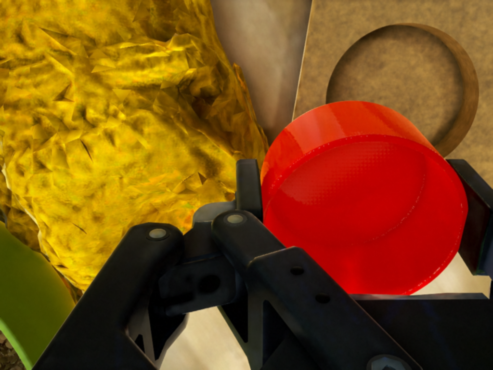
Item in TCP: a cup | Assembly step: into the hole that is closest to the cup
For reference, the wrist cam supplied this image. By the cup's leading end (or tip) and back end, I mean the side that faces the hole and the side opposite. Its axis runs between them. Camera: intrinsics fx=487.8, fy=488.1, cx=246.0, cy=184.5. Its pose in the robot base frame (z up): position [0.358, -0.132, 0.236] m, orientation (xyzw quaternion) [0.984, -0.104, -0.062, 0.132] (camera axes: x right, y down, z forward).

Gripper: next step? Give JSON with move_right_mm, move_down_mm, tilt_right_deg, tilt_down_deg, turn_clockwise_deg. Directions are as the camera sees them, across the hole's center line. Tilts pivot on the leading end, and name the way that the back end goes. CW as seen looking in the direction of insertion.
{"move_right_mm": 25.8, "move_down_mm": -23.8, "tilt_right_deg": -4, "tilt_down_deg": -13, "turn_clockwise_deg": 0}
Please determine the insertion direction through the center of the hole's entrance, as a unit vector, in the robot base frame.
[0.00, 0.00, -1.00]
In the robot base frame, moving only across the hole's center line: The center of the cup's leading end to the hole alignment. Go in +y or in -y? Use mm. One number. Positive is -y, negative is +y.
-17.5
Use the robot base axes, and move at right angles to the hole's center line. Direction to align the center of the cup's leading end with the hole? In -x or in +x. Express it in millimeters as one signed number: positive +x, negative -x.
30.5
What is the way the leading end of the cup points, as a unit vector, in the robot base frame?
[-0.03, 0.24, -0.97]
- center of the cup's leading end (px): [344, 179]
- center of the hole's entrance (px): [401, 101]
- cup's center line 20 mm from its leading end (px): [353, 208]
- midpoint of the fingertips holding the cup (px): [345, 178]
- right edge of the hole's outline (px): [478, 101]
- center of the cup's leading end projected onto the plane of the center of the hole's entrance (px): [335, 155]
